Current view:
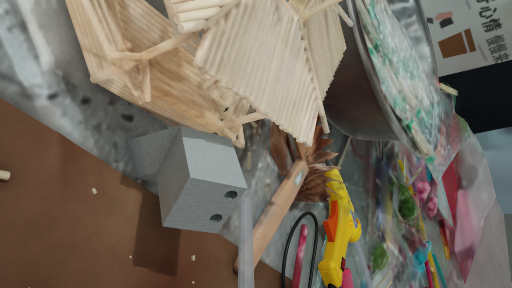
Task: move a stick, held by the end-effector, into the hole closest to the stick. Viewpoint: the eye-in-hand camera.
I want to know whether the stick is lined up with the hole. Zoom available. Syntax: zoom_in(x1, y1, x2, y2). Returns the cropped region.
zoom_in(190, 150, 290, 250)
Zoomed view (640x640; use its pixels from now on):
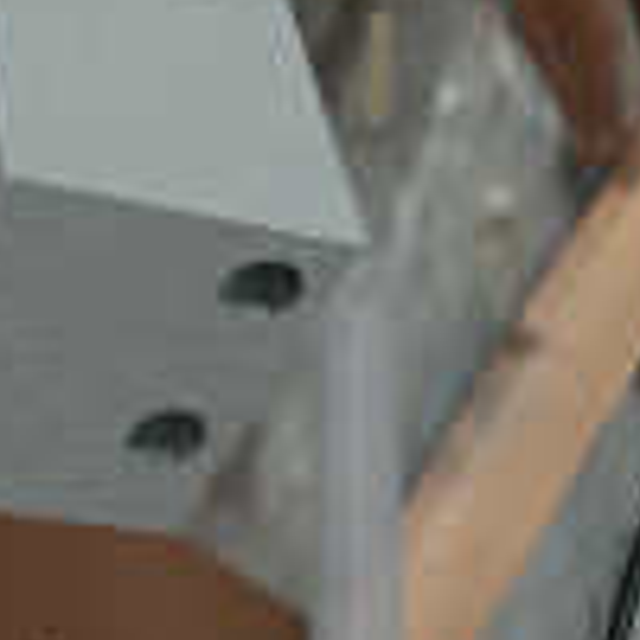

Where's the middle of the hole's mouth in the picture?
[262, 290]

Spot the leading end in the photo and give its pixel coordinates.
[354, 331]

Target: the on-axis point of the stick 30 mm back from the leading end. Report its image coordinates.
[356, 551]

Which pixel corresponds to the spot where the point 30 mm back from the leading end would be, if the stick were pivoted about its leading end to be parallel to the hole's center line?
[441, 606]

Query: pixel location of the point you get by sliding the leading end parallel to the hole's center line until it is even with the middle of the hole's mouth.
[333, 264]

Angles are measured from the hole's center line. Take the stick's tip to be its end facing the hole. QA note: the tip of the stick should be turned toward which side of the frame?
Left

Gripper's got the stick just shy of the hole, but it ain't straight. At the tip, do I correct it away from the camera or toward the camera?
Toward

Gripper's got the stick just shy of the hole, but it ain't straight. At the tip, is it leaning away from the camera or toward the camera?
Away
